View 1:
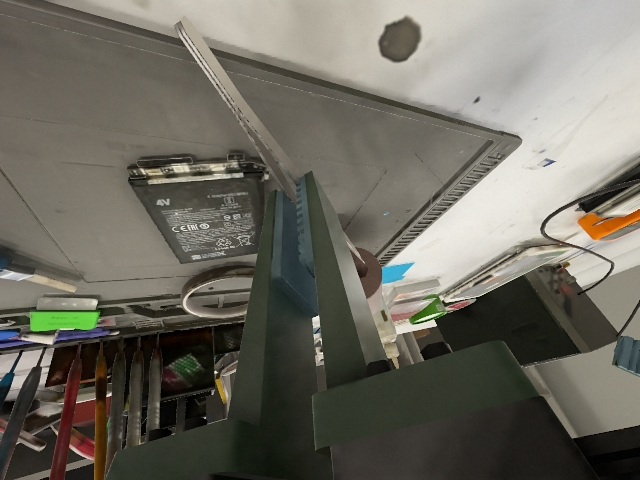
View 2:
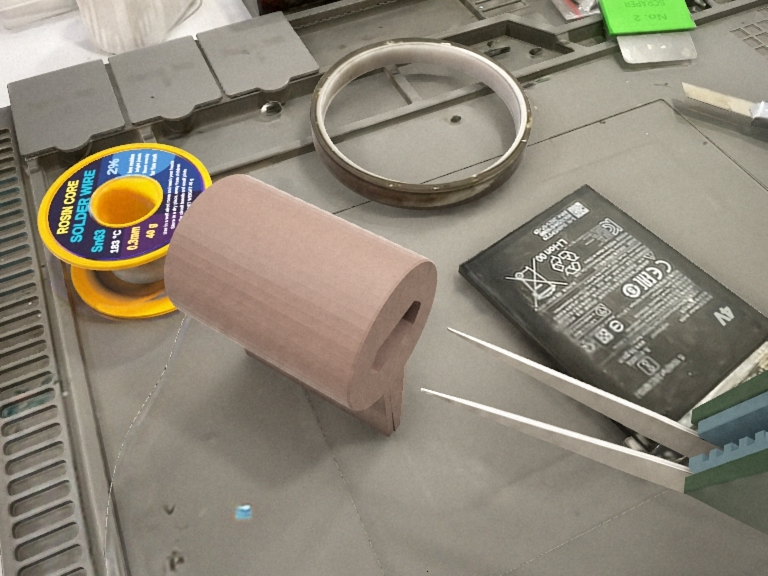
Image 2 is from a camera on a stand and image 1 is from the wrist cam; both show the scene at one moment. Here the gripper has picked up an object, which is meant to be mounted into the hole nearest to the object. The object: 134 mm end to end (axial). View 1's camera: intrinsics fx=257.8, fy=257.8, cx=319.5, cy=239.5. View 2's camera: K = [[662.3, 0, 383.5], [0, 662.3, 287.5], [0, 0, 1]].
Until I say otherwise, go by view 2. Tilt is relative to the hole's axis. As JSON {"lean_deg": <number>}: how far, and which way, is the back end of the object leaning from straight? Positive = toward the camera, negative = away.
{"lean_deg": -10.5}
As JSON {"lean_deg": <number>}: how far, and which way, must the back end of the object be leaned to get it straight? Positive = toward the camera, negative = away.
{"lean_deg": 10.5}
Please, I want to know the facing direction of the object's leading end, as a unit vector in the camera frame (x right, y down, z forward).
[-0.92, -0.37, 0.15]
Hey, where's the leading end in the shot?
[434, 357]
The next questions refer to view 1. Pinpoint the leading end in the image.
[350, 267]
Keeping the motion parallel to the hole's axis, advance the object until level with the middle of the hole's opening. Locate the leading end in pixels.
[351, 272]
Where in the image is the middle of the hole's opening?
[351, 273]
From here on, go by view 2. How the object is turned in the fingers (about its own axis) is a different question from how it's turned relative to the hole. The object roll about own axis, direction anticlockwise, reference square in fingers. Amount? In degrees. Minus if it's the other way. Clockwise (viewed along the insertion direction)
-5.9
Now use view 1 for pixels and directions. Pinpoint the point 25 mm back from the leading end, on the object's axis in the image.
[337, 248]
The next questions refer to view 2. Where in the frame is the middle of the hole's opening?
[396, 336]
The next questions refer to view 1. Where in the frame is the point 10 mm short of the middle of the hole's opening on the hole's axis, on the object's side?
[350, 267]
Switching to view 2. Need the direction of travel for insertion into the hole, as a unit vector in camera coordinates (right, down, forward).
[-0.84, -0.42, 0.33]
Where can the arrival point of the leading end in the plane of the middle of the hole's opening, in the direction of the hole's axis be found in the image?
[396, 337]
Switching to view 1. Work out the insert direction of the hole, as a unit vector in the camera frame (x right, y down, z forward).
[0.20, 0.47, 0.86]
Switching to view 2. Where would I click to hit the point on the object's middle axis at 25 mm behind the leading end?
[537, 400]
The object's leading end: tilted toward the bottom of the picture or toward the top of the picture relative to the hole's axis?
down
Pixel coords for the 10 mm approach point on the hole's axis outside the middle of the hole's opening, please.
[433, 355]
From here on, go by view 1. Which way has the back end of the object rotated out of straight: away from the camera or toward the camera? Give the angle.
Away from the camera, 6.2°
